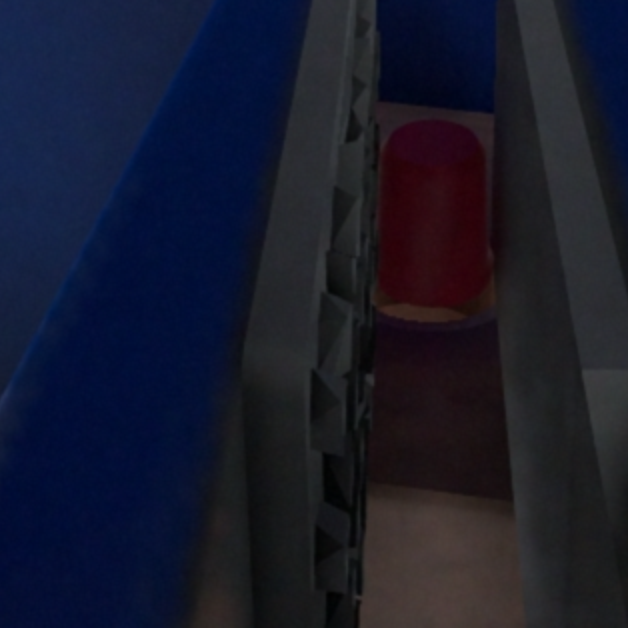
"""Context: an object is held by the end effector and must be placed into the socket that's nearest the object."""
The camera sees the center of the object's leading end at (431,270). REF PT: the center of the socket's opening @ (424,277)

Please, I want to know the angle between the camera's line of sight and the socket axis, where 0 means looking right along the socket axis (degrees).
58°
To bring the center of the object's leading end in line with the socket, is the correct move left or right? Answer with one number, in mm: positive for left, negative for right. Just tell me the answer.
0.5
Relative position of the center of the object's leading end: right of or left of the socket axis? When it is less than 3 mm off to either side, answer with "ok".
ok
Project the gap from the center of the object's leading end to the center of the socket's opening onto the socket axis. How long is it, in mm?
5.4 mm
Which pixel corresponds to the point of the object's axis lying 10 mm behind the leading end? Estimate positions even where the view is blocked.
(433,142)
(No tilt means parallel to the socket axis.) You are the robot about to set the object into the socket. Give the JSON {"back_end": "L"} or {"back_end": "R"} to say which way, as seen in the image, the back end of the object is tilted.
{"back_end": "L"}
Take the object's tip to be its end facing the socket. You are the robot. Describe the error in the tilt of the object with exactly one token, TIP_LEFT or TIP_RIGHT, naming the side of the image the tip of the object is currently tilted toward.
TIP_RIGHT
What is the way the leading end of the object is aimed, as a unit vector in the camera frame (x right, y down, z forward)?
[0.00, 0.89, 0.45]
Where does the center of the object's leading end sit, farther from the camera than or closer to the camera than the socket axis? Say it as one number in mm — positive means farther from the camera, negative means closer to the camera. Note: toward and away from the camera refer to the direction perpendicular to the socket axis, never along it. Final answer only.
-7.9
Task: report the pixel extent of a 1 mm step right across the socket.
13.6
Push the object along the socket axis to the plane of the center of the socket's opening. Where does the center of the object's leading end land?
(426,338)
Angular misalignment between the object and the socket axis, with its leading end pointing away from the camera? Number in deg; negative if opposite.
5
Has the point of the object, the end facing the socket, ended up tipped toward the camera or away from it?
Away from it
